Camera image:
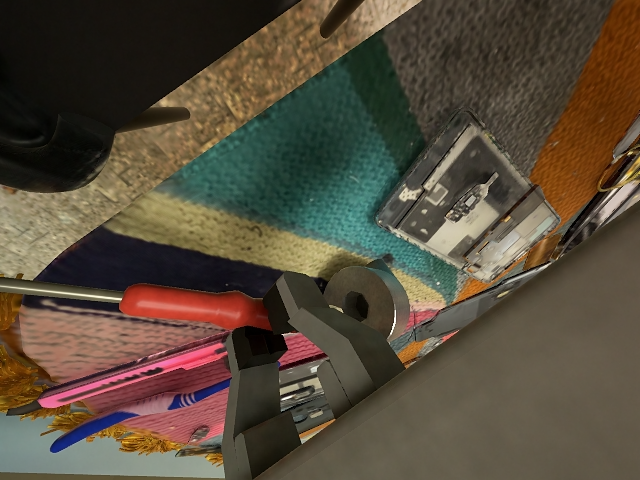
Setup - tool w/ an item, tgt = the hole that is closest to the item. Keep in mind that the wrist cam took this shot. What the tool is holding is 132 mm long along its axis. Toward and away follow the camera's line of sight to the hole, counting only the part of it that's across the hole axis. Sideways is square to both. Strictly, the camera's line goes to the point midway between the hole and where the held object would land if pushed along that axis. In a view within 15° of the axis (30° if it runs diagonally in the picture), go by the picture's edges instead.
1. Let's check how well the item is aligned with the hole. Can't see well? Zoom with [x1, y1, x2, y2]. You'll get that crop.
[310, 240, 410, 340]
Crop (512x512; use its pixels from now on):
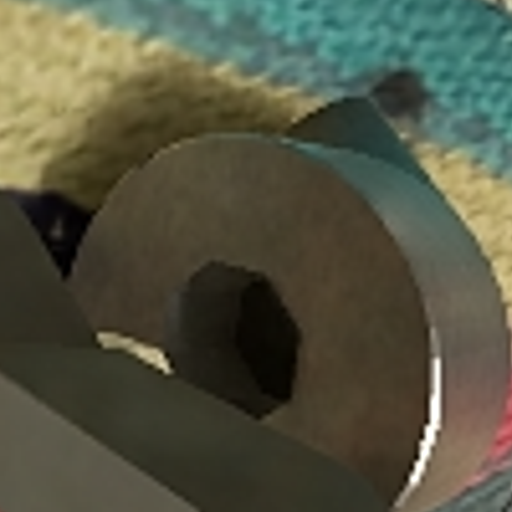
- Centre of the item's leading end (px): (127, 412)
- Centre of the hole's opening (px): (226, 343)
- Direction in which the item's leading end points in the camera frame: [0.67, 0.33, 0.67]
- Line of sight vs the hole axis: 29.6°
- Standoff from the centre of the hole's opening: 13.2 mm
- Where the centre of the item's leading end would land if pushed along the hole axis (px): (190, 399)
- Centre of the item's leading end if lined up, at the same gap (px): (166, 351)
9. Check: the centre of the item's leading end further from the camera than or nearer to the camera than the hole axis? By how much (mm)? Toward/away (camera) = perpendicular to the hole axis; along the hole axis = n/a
6.4 mm further
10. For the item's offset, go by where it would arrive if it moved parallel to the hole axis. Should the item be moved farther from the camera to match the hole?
No
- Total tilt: 10.5°
